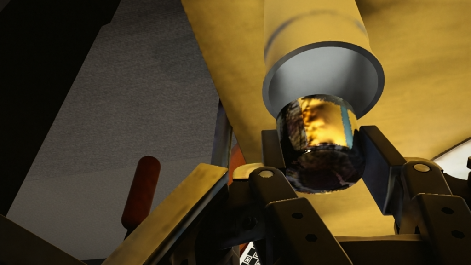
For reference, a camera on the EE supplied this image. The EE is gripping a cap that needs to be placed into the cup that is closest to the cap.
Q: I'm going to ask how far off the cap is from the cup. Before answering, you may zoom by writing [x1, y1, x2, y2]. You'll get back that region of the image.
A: [210, 0, 470, 260]
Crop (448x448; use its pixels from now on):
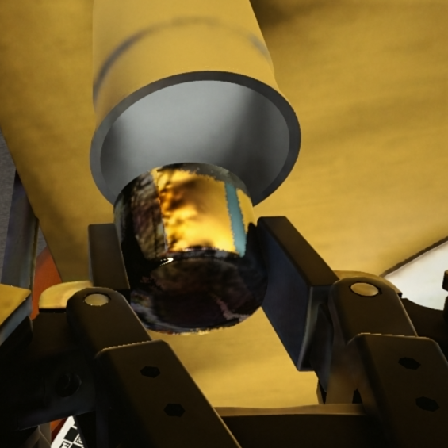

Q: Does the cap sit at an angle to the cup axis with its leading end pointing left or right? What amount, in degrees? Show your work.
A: Leading end at (180, 208)
30 mm back along its center line: (192, 298)
If it were straight, that would be at (193, 296)
The difference has a component of 1.3 px left
At about 4.12 px/mm, that's 1.3 / 4.12 = 0.3 mm
Its rear end leans asin(0.3 / 30) = 1° that way, so its leading end points right
Answer: Right, 1°

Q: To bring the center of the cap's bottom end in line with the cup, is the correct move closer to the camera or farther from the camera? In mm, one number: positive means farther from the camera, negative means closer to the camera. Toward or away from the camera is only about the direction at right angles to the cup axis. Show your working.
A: Leading end at (180, 208), cup at (192, 155)
Gap along the axis ≈ 12.4 mm
Pushed straight in, it lands at (175, 177)
Its miss has a component of 19.2 px farther from the camera
Scale that way ≈ 2.54 px/mm
Offset = 19.2 / 2.54 = 7.6 mm
Answer: -7.6

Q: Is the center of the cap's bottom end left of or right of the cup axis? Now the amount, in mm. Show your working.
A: Leading end at (180, 208), cup at (192, 155)
Gap along the axis ≈ 12.4 mm
Pushed straight in, it lands at (175, 177)
Its miss has a component of 19.9 px left
Scale that way ≈ 3.59 px/mm
Offset = 19.9 / 3.59 = 5.5 mm
Answer: Left, 5.5 mm

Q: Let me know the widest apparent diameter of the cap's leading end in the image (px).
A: 138 px

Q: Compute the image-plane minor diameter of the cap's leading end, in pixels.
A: 89 px

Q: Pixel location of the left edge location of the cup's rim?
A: (101, 171)

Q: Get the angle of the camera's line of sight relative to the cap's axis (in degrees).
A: 49°

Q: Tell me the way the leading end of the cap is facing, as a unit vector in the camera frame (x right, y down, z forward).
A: [0.04, -0.76, 0.65]

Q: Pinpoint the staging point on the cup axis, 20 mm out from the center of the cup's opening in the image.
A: (201, 206)
